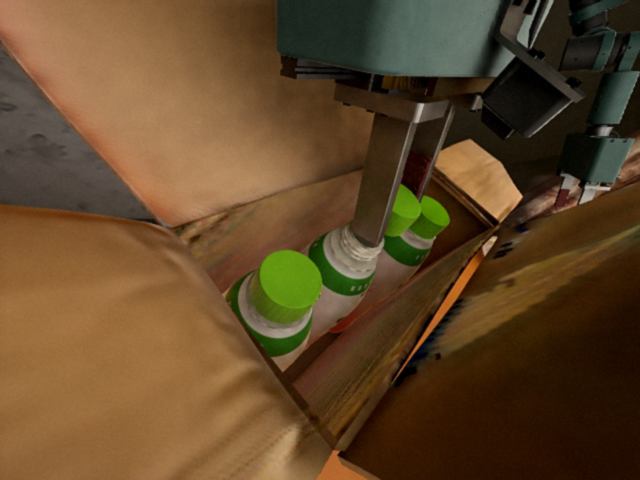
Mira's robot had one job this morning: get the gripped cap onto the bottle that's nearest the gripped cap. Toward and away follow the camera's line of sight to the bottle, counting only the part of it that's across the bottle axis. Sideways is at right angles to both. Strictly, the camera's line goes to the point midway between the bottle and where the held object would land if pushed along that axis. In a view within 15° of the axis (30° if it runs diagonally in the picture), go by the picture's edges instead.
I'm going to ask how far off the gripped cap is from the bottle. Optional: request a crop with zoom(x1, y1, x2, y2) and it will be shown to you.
zoom(340, 170, 440, 270)
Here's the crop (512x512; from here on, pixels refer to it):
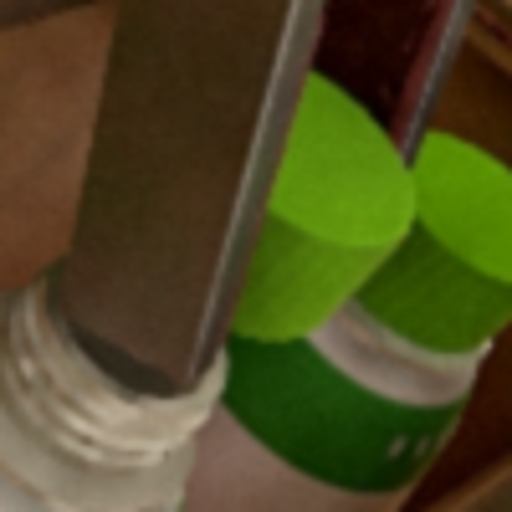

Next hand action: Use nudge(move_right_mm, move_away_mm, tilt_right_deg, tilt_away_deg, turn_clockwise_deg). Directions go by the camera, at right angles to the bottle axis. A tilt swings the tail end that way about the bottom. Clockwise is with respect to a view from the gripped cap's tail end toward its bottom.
nudge(-0.4, -11.1, 0, 0, 0)

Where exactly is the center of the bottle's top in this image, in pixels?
[137, 326]

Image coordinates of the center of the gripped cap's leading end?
[221, 234]

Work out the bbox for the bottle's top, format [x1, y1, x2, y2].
[44, 245, 227, 414]

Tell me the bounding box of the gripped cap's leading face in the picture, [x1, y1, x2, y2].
[104, 136, 333, 341]

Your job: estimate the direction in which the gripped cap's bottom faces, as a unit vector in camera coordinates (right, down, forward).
[-0.39, 0.58, 0.72]

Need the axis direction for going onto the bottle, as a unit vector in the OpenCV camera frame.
[-0.39, 0.57, 0.72]

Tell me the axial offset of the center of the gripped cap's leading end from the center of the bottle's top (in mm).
10 mm

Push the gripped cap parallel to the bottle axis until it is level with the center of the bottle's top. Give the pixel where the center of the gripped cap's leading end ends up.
[176, 285]
